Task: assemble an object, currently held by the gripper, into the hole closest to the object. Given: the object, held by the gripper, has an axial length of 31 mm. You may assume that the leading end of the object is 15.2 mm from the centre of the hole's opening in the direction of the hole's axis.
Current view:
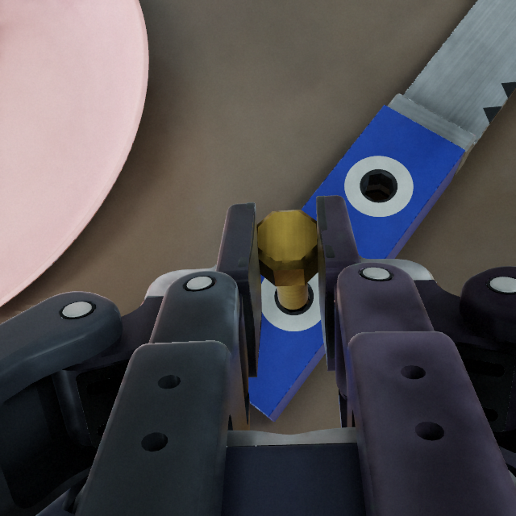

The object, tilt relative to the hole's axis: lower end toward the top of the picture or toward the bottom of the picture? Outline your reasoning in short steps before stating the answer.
Lower end at (293, 299)
30 mm back along its center line: (287, 237)
If it were straight, that would be at (287, 263)
The difference has a component of 27.1 px toward the top of the picture
At about 4.25 px/mm, that's 27.1 / 4.25 = 6.4 mm
Its rear end leans asin(6.4 / 30) = 12° that way, so its lower end points toward the bottom of the picture
Answer: Down

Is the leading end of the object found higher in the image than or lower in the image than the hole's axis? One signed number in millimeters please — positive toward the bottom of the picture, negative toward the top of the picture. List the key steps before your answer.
Lower end at (293, 299), hole at (293, 296)
Gap along the axis ≈ 15.2 mm
Pushed straight in, it lands at (295, 313)
Its miss has a component of 17.0 px toward the bottom of the picture
Scale that way ≈ 3.31 px/mm
Offset = 17.0 / 3.31 = 5.1 mm
Answer: 5.1
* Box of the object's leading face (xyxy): [279, 287, 307, 312]
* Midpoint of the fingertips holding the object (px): (287, 238)
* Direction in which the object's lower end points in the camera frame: [0.10, 0.52, 0.85]
